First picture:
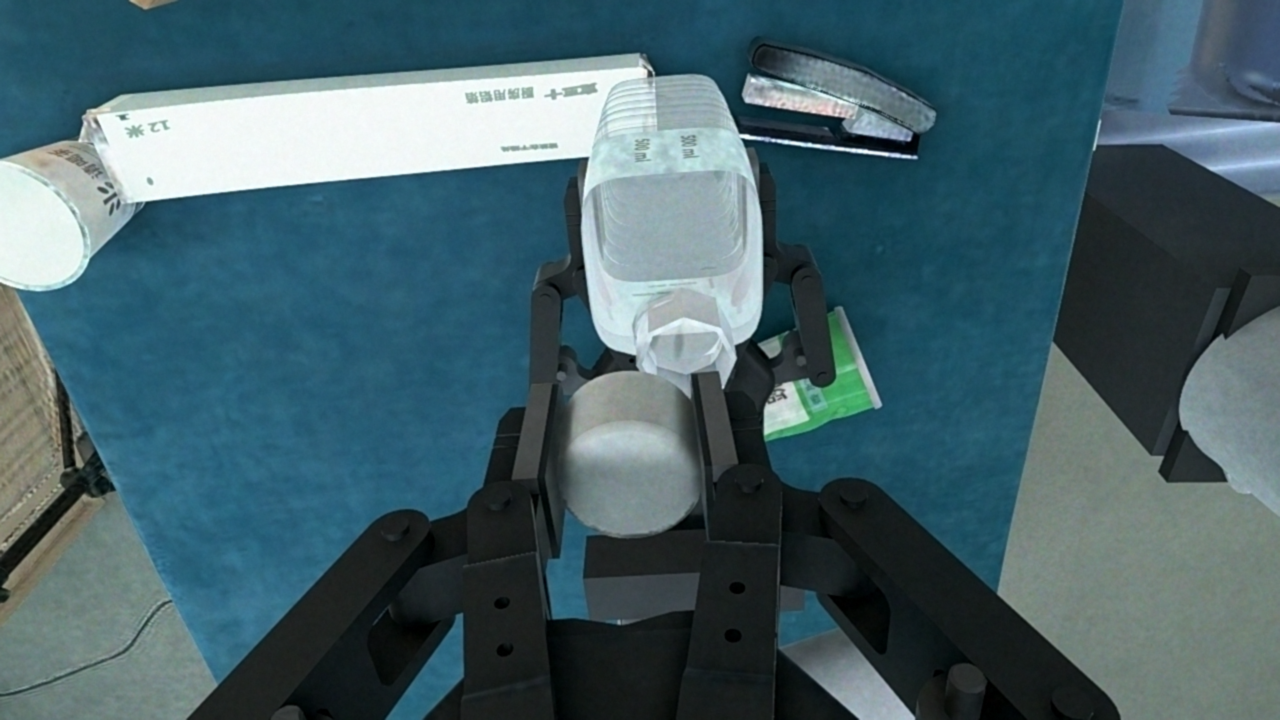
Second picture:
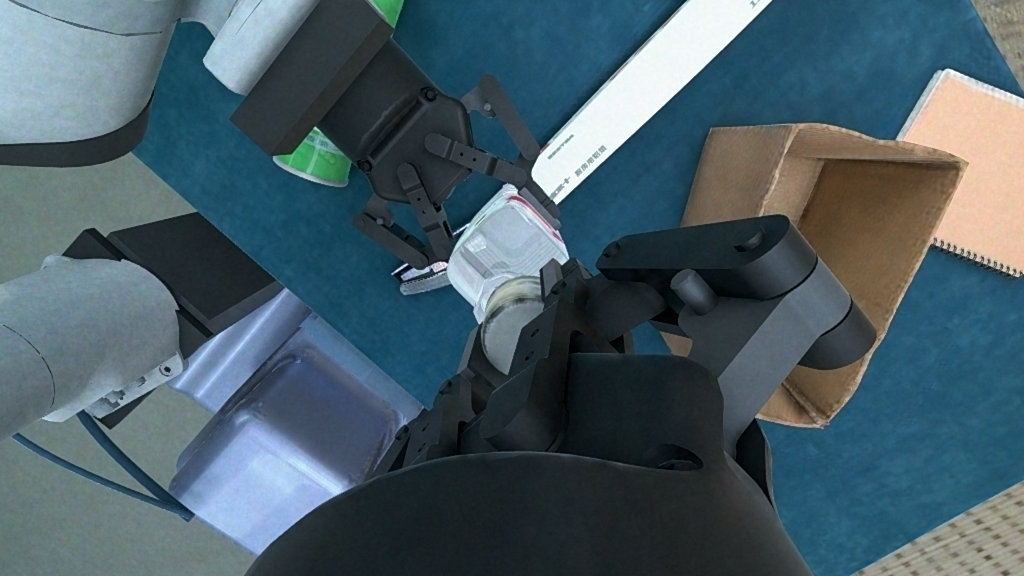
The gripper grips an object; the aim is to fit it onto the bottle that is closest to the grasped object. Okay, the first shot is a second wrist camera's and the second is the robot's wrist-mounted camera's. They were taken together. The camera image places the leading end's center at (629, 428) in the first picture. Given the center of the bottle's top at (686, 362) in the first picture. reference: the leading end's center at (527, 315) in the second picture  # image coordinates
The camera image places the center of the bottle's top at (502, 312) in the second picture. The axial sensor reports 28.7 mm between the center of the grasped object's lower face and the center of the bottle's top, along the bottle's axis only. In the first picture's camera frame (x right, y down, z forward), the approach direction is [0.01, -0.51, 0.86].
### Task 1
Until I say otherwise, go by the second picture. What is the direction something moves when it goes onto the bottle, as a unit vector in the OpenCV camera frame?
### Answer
[0.02, -0.32, 0.95]
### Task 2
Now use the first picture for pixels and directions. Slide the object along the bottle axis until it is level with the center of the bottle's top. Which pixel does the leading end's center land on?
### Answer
(631, 365)
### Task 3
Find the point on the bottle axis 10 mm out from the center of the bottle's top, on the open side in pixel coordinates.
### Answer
(688, 382)
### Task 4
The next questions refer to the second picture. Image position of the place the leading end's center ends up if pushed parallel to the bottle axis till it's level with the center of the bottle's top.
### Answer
(526, 291)
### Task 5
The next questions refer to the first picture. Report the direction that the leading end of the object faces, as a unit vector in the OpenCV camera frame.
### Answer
[-0.01, -0.52, 0.86]
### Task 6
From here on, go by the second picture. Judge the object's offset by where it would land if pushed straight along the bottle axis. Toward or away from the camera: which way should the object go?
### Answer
Away from the camera
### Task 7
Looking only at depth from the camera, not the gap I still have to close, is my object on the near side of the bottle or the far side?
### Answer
It's on the near side.
